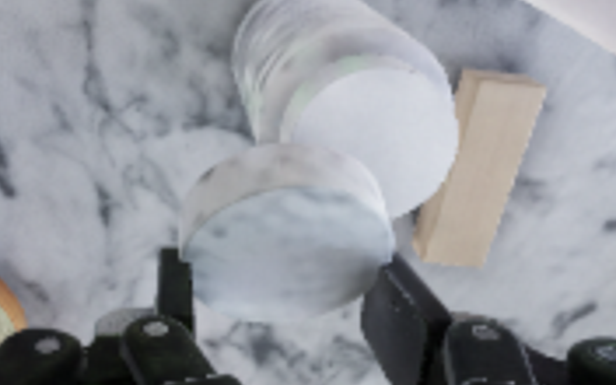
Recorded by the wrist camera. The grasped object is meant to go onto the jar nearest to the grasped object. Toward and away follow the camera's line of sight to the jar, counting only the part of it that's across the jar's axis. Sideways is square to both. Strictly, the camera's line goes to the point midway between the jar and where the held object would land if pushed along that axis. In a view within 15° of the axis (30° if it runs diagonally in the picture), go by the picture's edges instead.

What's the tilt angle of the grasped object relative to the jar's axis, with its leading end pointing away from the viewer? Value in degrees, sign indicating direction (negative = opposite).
-16

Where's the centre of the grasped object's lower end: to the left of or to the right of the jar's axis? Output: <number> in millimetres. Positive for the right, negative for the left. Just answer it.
-27

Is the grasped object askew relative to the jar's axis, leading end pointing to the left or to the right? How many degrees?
Right, 9°

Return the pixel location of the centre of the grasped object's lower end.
(278, 218)

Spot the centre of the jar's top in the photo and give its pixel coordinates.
(372, 149)

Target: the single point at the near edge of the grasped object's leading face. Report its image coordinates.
(233, 152)

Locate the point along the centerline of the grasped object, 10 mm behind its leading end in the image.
(284, 250)

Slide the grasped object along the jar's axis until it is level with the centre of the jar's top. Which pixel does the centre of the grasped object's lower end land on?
(270, 193)

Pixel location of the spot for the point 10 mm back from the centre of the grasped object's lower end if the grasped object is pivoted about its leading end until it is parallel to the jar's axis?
(285, 238)

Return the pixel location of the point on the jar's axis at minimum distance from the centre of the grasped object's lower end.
(388, 172)
